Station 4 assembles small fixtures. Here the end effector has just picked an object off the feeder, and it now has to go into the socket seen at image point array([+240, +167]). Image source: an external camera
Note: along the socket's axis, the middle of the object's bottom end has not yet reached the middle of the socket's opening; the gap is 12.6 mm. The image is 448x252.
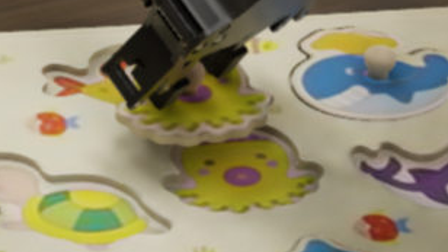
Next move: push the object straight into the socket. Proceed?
No. Tilt the object's tail end 3.5 degrees farther from the camera, pivoting on its bottom. Shift the object 20.4 mm right and 21.8 mm closer to the camera. Then slide it straight in.
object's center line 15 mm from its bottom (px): (194, 68)
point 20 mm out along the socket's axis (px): (244, 122)
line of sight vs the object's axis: 53.0 degrees
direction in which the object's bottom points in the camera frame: [-0.07, 0.71, 0.70]
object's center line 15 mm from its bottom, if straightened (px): (193, 67)
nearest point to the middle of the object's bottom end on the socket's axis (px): (243, 139)
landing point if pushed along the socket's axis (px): (188, 129)
